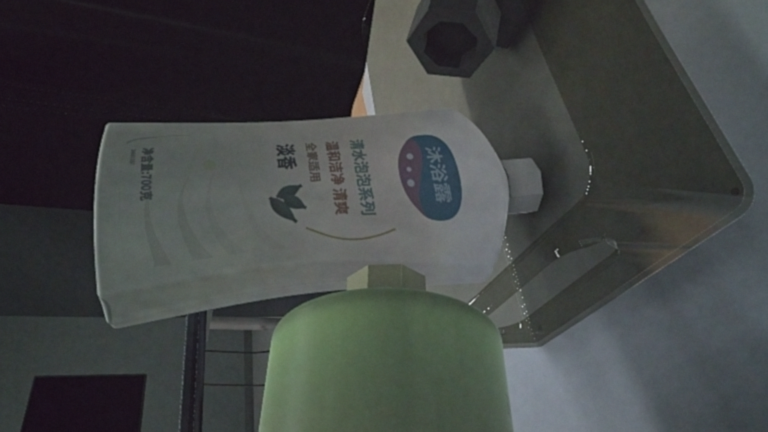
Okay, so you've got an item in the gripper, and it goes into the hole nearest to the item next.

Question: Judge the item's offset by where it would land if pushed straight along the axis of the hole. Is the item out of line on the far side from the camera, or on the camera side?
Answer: On the camera side, 8 mm.
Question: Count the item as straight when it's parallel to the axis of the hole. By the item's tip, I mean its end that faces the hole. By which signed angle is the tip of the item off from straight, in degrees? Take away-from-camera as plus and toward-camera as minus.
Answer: +2°
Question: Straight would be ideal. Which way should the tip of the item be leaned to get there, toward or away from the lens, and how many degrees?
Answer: Toward the lens, 2°
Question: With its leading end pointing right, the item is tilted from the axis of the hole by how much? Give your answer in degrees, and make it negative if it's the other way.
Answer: -12
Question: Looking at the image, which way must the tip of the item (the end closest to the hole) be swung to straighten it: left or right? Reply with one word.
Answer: right
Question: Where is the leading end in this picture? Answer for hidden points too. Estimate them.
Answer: (386, 284)
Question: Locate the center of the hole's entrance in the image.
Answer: (449, 45)
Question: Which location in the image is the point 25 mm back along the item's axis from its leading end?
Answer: (386, 347)
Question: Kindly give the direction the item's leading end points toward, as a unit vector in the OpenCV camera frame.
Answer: [0.01, -0.79, 0.61]
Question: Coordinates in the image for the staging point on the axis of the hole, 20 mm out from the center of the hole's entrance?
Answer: (444, 67)
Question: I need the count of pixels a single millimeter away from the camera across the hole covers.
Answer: 1.5
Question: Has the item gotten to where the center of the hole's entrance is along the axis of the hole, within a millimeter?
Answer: no
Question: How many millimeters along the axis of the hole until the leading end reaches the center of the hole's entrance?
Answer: 161 mm
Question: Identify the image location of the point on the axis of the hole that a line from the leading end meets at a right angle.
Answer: (388, 295)
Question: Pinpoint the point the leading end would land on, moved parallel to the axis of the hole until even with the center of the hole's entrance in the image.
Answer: (450, 33)
